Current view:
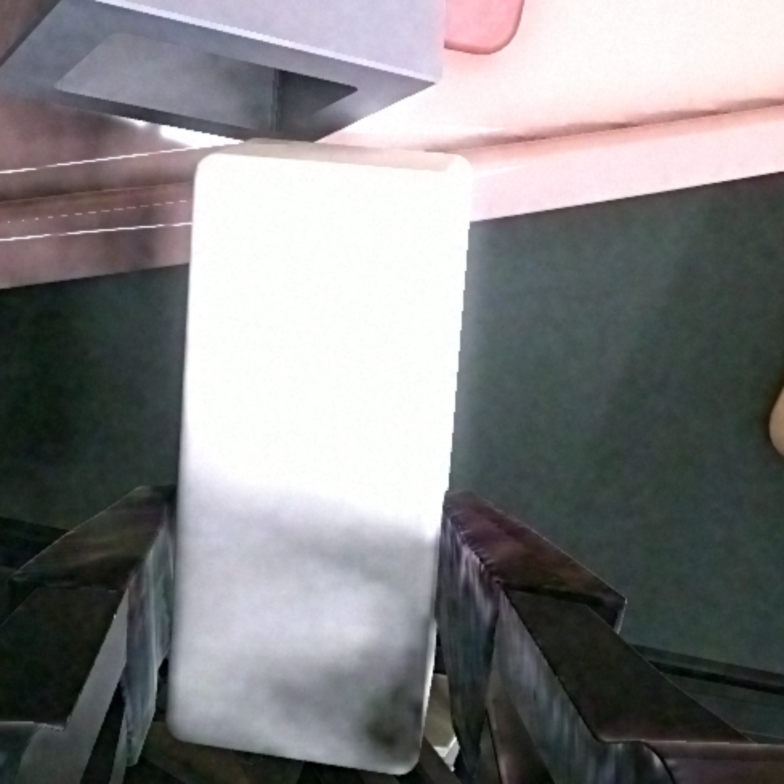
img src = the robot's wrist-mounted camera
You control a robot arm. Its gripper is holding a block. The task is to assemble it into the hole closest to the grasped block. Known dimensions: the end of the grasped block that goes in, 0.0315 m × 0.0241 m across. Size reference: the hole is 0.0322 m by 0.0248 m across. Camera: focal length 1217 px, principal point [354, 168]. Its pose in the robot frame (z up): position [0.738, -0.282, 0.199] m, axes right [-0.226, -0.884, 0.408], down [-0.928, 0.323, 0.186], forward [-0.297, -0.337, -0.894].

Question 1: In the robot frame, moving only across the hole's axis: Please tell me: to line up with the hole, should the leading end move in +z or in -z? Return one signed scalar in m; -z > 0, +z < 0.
+0.0096

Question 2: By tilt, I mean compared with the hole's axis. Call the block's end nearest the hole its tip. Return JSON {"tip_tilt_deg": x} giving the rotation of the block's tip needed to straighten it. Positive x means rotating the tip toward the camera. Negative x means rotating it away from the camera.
{"tip_tilt_deg": -22}

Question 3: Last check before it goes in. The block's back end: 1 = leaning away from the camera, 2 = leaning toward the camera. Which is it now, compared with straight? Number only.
1

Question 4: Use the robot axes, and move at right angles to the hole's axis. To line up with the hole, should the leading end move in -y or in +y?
+y

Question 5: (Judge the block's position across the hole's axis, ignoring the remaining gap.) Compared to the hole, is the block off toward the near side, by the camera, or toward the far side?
Toward the near side, 3.8 mm.

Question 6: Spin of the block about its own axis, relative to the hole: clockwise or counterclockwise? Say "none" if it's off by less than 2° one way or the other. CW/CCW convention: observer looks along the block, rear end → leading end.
Counterclockwise

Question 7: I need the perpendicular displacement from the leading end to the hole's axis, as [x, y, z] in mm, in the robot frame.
[3.6, 15.0, -9.6]

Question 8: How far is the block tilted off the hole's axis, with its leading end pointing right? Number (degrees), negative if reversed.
-1

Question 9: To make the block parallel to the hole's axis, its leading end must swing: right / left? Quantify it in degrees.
Right, 1°

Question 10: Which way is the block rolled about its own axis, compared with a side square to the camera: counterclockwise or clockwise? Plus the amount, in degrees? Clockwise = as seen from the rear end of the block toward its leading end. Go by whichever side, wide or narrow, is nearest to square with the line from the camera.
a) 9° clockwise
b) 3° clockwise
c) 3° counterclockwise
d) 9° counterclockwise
d

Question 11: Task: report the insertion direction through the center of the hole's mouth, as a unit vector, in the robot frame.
[0.81, -0.44, -0.39]

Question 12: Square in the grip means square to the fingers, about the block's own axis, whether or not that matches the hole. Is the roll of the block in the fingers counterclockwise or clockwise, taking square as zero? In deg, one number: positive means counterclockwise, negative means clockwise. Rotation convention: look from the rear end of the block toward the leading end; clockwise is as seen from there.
+13

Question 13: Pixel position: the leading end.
[342, 153]

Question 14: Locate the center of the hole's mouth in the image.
[203, 88]

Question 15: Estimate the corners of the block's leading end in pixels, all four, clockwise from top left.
[193, 152], [243, 135], [473, 154], [461, 175]

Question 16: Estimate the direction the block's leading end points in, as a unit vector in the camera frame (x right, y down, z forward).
[0.07, -0.99, -0.12]

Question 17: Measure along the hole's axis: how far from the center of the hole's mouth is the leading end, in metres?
0.0084 m

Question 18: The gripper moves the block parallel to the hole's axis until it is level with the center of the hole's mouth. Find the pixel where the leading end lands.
[345, 88]

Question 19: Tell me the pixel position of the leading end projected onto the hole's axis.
[198, 151]
